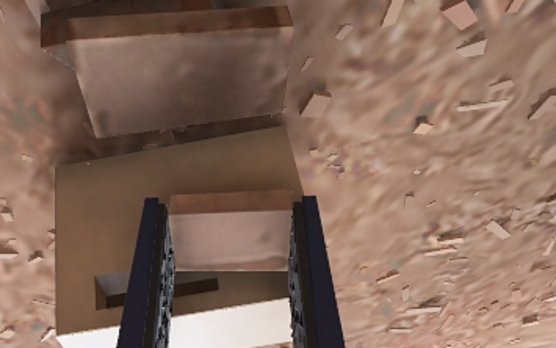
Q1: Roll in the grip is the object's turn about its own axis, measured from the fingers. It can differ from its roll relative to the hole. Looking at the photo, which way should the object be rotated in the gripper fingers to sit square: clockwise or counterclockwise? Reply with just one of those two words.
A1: counterclockwise
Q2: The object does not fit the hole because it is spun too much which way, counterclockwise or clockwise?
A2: clockwise
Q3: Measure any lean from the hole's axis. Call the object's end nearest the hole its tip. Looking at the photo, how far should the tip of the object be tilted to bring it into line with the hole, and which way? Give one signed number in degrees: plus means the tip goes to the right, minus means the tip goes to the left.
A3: 3°
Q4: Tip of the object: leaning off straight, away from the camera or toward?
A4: Toward
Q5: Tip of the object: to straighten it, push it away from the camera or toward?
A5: Away
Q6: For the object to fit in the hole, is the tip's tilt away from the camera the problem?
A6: No
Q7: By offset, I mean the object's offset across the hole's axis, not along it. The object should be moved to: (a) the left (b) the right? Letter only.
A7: a
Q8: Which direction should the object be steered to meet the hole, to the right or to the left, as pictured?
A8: It should be steered to the left.
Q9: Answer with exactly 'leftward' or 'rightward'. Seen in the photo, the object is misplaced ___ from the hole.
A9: rightward
